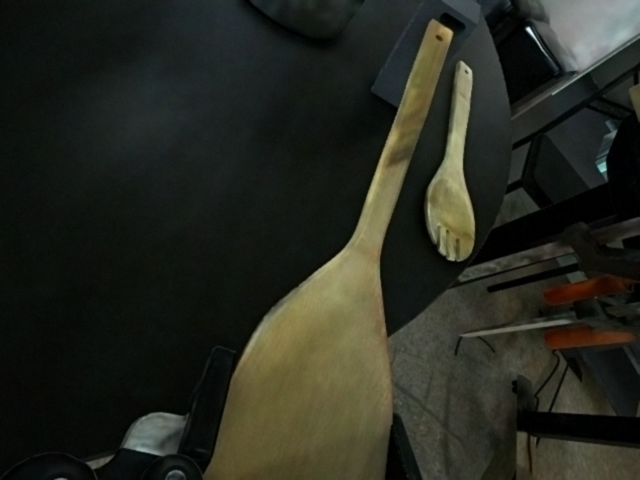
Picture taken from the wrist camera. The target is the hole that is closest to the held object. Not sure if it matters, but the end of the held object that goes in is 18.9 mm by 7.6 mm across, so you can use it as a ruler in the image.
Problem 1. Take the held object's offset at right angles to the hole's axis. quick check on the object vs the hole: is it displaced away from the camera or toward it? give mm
toward the camera, 2.8 mm
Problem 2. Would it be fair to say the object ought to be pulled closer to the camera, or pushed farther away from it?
pushed
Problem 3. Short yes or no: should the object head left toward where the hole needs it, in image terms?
No
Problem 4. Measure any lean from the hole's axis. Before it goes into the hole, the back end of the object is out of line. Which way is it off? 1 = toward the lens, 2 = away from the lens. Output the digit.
2
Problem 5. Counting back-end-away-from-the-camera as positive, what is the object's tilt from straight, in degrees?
3.5 degrees
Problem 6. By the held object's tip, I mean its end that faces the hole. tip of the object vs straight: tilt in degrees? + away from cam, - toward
-3.5°
